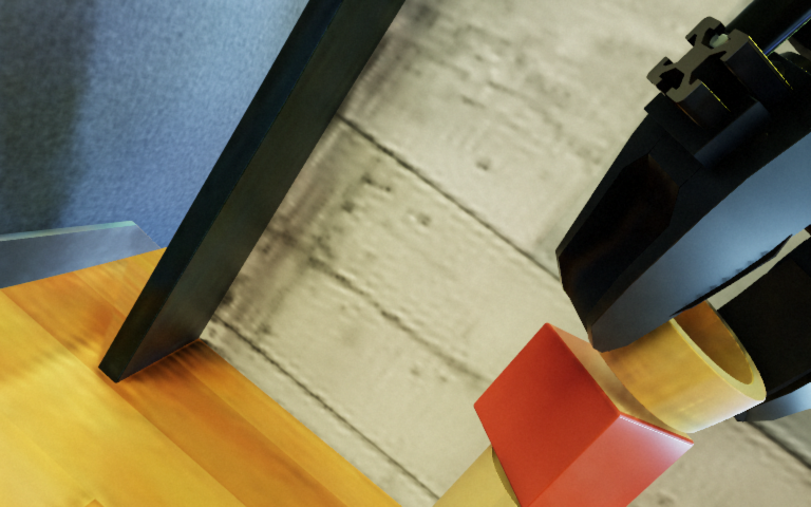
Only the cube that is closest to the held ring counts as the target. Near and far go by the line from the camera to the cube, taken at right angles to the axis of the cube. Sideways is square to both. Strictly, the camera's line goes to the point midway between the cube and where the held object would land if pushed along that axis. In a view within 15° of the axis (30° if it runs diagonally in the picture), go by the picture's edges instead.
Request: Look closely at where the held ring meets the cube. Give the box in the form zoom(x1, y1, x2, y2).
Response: zoom(490, 190, 790, 490)
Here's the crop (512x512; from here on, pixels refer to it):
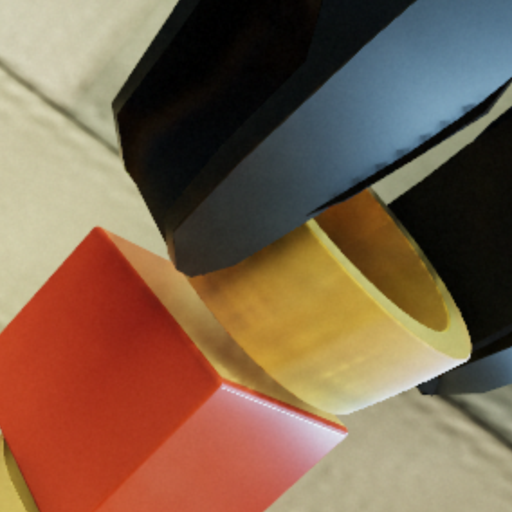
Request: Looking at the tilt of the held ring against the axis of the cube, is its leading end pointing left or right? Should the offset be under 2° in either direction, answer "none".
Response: Left
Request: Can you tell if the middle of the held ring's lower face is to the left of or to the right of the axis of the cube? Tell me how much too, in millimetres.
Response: Left, 2.1 mm
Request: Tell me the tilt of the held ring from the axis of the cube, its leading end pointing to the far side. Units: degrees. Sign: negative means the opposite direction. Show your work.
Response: If it were straight, the held ring would be seen about 81° from end-on
It's seen about 71° from end-on
Its back end leans 81 - 71 = 10° to the near side, so its leading end points to the far side
So: 10
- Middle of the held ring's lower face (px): (248, 267)
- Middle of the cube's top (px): (218, 322)
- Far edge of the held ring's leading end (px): (283, 241)
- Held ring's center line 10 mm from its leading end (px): (314, 228)
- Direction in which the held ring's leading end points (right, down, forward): [-0.59, 0.61, 0.53]
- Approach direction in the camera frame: [-0.56, 0.77, 0.30]
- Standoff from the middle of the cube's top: 8.3 mm
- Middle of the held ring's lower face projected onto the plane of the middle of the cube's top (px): (206, 309)
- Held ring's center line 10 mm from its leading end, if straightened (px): (301, 212)
